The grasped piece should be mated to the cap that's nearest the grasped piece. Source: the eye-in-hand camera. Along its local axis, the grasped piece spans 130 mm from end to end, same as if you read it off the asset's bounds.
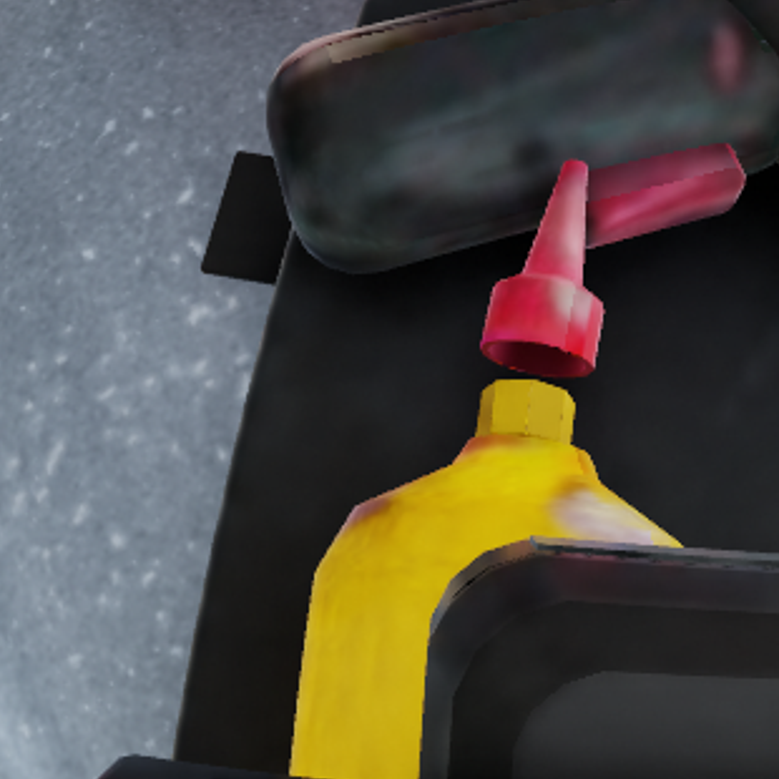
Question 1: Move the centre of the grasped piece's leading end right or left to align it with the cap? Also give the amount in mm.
0.1 mm left
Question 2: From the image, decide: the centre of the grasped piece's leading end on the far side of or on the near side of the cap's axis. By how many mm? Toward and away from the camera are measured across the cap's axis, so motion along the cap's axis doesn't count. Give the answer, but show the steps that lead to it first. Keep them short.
Leading end at (528, 397), cap at (536, 358)
Gap along the axis ≈ 8.5 mm
Pushed straight in, it lands at (539, 348)
Its miss has a component of 9.8 px to the near side
Scale that way ≈ 1.74 px/mm
Offset = 9.8 / 1.74 = 5.6 mm
Final answer: 5.6 mm to the near side
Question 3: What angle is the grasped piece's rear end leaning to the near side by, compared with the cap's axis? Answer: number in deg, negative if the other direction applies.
7
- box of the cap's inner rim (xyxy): [489, 340, 585, 375]
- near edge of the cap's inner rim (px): (540, 343)
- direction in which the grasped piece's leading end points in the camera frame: [0.08, -0.91, 0.40]
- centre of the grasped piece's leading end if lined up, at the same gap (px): (526, 405)
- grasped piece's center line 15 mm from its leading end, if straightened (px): (510, 485)
